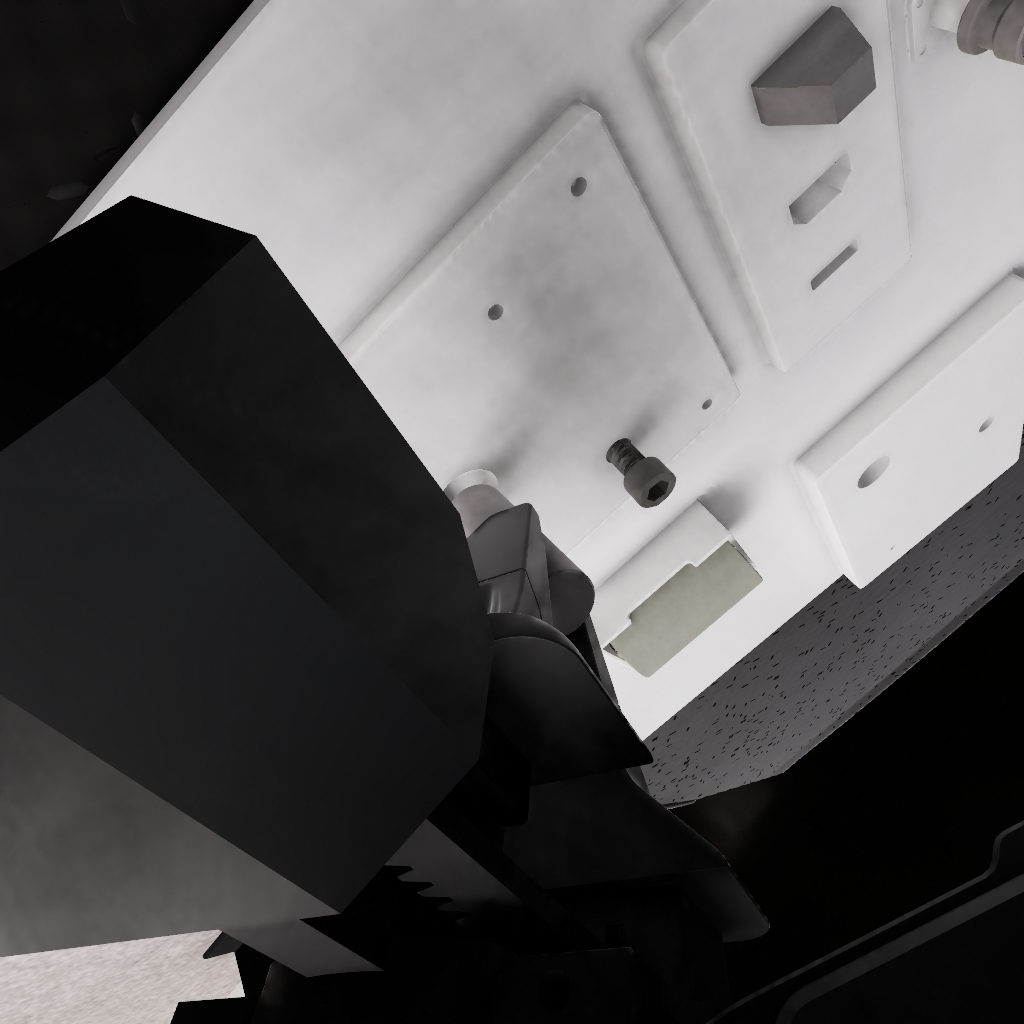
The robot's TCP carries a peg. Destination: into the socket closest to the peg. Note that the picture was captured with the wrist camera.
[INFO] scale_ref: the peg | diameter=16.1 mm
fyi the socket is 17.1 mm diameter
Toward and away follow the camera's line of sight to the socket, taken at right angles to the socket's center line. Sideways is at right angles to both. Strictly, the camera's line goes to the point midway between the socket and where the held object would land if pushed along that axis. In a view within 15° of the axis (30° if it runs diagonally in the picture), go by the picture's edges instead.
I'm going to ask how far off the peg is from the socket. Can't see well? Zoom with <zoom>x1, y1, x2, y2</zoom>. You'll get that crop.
<zoom>350, 460, 660, 770</zoom>
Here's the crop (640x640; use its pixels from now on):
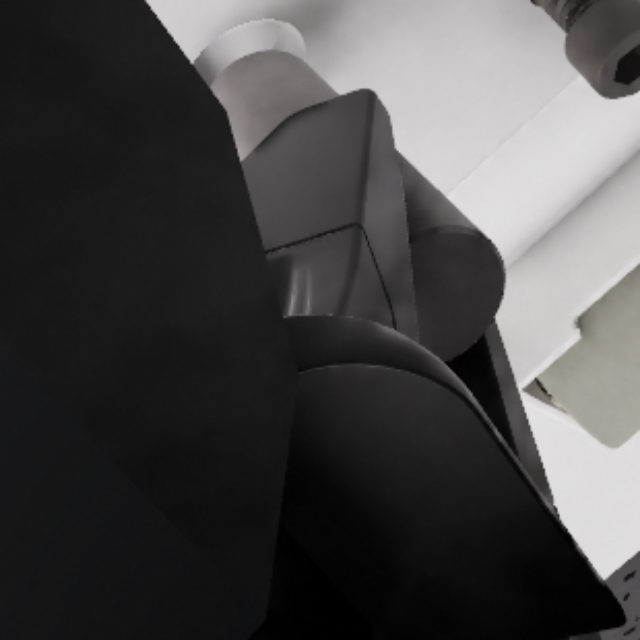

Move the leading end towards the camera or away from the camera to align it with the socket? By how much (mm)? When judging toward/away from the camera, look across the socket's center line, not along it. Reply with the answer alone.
1 mm away

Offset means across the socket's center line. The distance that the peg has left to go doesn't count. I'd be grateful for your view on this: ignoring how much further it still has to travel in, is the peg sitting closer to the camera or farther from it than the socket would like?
closer

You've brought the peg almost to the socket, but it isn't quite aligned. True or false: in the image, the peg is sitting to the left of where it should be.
True

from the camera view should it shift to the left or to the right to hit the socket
to the right

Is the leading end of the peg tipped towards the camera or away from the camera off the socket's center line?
Away

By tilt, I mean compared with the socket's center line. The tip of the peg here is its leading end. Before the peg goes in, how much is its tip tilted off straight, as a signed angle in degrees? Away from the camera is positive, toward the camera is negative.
+20°
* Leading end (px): (261, 108)
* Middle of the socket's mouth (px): (246, 73)
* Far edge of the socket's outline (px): (269, 107)
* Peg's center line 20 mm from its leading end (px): (321, 175)
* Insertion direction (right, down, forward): [-0.47, -0.64, 0.61]
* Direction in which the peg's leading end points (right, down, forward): [-0.39, -0.38, 0.84]
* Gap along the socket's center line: 7 mm
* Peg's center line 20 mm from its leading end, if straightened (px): (335, 217)
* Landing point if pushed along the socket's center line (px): (236, 71)
